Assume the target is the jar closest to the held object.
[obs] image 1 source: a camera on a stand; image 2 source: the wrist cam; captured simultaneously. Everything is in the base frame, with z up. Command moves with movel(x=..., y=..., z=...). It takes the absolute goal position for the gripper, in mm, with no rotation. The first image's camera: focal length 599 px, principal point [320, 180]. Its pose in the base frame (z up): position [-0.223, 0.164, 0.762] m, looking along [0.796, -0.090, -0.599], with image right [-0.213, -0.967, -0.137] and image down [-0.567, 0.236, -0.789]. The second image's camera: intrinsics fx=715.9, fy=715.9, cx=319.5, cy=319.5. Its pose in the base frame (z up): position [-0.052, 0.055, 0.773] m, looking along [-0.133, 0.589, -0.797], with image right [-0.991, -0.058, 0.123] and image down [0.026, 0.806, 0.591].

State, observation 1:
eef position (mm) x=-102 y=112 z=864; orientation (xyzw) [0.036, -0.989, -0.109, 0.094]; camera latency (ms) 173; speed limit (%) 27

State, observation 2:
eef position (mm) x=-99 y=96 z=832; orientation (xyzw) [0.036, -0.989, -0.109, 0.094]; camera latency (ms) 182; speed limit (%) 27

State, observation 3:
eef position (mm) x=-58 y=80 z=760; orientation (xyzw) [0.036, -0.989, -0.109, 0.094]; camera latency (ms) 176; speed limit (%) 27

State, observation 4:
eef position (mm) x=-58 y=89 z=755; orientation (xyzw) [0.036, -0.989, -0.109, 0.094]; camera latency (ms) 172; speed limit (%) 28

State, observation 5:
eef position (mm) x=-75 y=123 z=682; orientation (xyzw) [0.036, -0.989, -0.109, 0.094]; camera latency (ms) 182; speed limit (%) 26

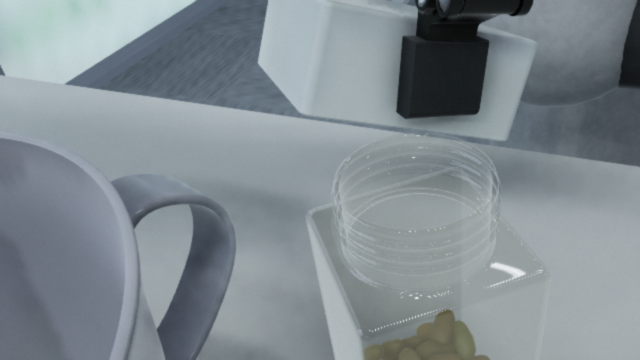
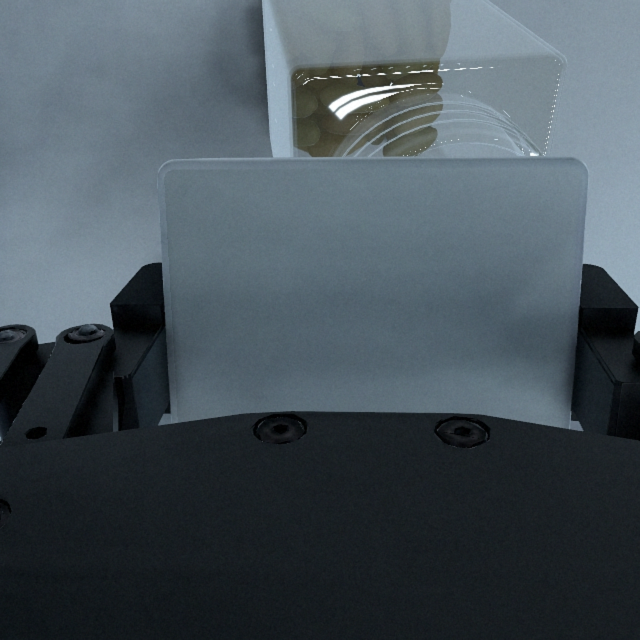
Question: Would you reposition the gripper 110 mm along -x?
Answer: movel(x=-185, y=123, z=682)
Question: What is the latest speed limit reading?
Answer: 26%
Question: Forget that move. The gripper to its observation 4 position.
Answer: movel(x=-58, y=89, z=755)
